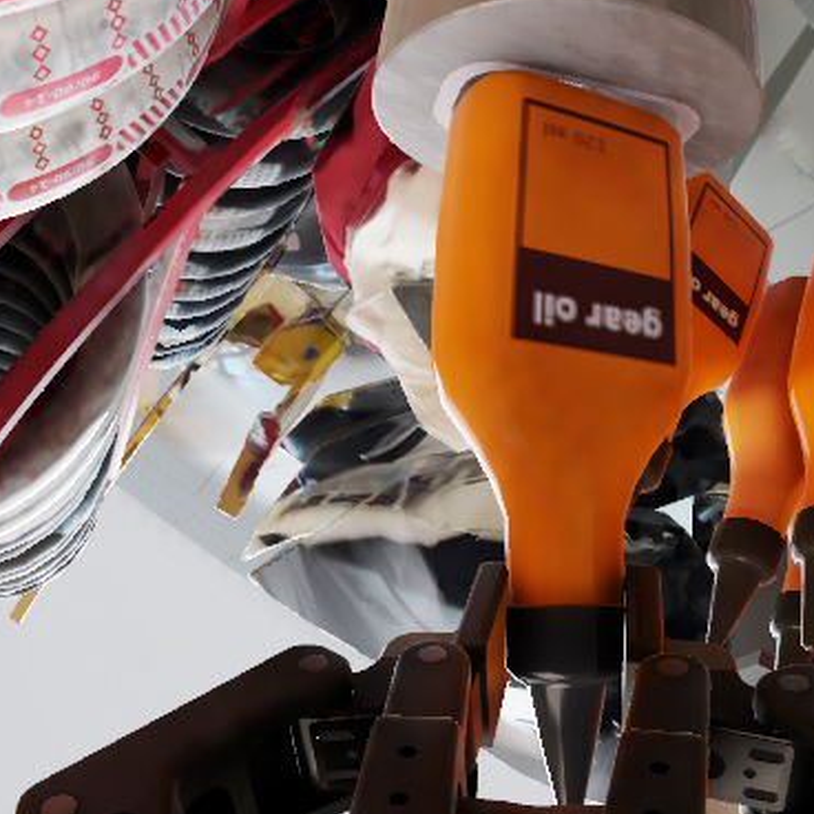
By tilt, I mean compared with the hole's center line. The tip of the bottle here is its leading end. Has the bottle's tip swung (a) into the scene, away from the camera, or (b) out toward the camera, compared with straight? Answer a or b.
a
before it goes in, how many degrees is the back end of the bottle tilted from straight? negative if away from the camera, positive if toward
+5°
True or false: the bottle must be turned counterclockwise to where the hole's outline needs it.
True
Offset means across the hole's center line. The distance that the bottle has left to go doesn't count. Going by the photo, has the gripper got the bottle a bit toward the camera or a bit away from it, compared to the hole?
A bit toward the camera, 6.4 mm.
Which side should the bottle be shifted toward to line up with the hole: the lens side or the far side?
the far side
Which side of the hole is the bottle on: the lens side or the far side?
the lens side
